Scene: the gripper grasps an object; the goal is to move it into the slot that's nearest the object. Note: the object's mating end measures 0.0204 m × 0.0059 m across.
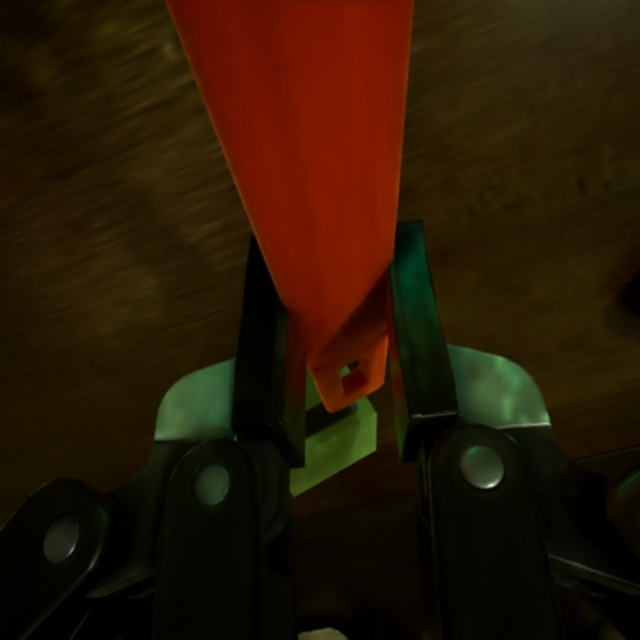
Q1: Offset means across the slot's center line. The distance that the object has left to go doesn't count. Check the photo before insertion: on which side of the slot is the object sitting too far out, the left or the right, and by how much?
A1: The right, 12.4 mm
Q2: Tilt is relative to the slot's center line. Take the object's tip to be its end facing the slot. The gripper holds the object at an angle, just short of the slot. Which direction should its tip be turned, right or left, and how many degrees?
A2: Left, 1.9 degrees
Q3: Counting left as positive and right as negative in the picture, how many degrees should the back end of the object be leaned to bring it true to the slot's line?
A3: -1.9°
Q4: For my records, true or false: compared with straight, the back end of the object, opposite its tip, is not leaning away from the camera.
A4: True
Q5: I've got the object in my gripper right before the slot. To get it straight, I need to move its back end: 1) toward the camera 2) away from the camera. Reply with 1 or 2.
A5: 2
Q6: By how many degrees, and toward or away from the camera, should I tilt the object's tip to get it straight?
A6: 8.5 degrees, toward the camera.
